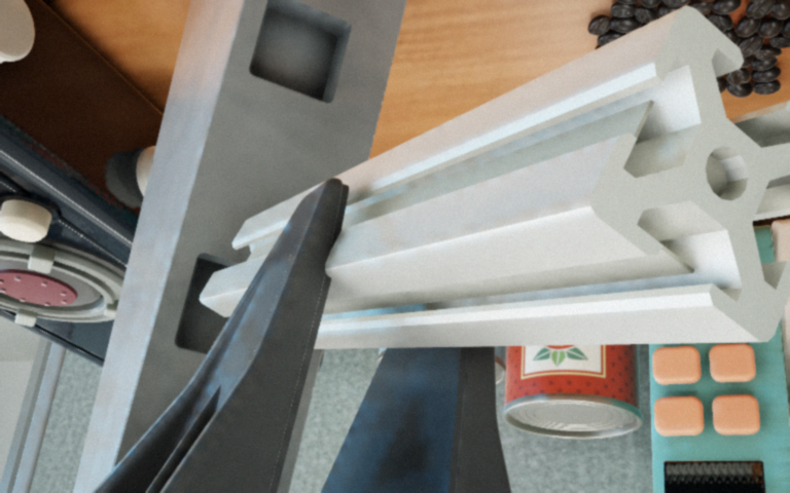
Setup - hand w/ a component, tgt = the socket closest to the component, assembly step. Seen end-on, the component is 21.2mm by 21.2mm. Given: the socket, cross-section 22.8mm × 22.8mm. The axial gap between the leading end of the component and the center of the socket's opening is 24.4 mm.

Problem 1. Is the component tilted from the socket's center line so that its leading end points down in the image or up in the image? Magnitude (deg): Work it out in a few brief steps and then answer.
Leading end at (264, 283)
50 mm back along its center line: (352, 262)
If it were straight, that would be at (352, 265)
The difference has a component of 2.5 px up in the image
At about 6.04 px/mm, that's 2.5 / 6.04 = 0.4 mm
Its tail end leans asin(0.4 / 50) = 0° that way
Final answer: 0 deg
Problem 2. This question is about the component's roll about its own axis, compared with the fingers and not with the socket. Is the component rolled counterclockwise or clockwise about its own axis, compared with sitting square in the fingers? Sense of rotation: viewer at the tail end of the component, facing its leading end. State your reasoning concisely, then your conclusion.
Across its leading end, its midline runs from (222, 257) to (305, 309)
Square in the fingers, that would run from (217, 270) to (310, 296)
So it's rolled about 17° clockwise
Final answer: Clockwise
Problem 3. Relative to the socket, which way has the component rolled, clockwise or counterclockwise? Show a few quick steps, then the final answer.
Across its leading end, its midline runs from (222, 257) to (305, 309)
Matched to the socket, that would run from (217, 270) to (310, 296)
So it's rolled about 16° clockwise
Final answer: Clockwise
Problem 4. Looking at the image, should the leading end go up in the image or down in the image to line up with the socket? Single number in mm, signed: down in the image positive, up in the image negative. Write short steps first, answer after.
Leading end at (264, 283), socket at (232, 310)
Gap along the axis ≈ 24.4 mm
Pushed straight in, it lands at (235, 290)
Its miss has a component of 20.4 px up in the image
Scale that way ≈ 4.21 px/mm
Offset = 20.4 / 4.21 = 4.8 mm
Final answer: 4.8
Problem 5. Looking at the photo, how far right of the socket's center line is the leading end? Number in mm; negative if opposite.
0.5
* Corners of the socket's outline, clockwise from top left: (198, 251), (288, 277), (265, 368), (172, 345)
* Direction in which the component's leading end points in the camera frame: [-0.42, 0.11, 0.90]
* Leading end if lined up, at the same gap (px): (262, 306)
